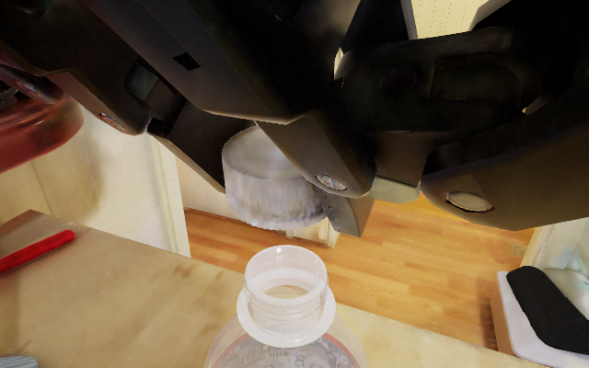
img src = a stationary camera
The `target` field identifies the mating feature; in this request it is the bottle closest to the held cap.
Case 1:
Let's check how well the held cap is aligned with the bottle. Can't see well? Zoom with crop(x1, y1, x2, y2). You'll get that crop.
crop(140, 70, 390, 320)
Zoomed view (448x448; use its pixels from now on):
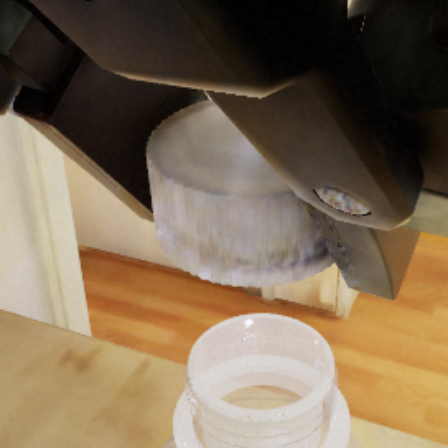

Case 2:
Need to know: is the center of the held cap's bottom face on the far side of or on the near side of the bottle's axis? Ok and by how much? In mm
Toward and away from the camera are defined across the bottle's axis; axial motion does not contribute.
far side, 0.9 mm

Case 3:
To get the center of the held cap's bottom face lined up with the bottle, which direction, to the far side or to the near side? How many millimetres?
near side, 0.9 mm

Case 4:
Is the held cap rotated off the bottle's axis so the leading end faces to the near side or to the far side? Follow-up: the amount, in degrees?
far side, 5°

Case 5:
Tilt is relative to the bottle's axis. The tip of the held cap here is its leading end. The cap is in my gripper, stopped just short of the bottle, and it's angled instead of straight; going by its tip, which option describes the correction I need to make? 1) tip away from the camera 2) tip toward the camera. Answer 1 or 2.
2

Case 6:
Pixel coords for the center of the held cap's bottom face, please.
x=257, y=222

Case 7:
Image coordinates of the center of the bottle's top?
x=261, y=359

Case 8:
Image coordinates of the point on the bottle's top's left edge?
x=187, y=359

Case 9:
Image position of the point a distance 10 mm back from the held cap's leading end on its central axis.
x=254, y=165

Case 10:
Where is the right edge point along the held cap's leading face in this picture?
x=357, y=219

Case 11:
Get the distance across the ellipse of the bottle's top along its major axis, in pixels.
147 px

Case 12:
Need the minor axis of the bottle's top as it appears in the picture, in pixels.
102 px

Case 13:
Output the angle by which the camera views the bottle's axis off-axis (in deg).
47°

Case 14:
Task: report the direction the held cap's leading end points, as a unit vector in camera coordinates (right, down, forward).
[0.01, 0.82, 0.57]

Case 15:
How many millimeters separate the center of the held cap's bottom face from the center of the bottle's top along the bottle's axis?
26.9 mm

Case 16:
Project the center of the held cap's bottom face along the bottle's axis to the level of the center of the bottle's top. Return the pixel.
x=257, y=355
